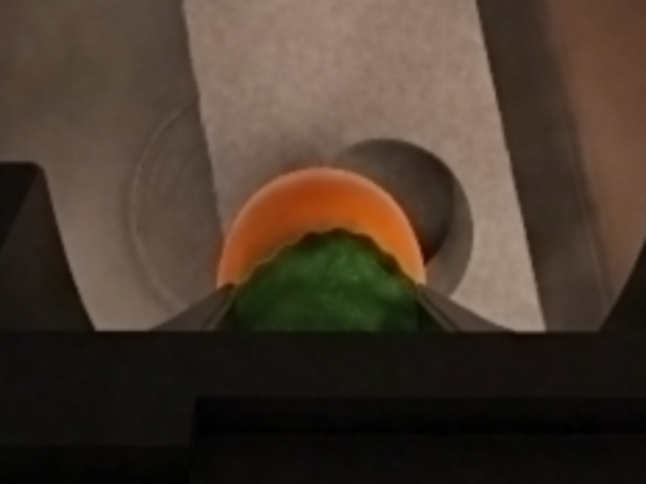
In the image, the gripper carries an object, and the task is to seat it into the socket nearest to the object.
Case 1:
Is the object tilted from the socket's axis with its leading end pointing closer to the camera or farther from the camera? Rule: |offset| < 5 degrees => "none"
none

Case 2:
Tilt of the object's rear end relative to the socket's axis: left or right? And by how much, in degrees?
0 degrees
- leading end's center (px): [321, 266]
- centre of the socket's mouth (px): [383, 231]
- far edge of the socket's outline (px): [397, 326]
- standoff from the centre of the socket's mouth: 20 mm
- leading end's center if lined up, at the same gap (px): [391, 263]
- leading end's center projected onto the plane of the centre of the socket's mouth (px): [320, 234]
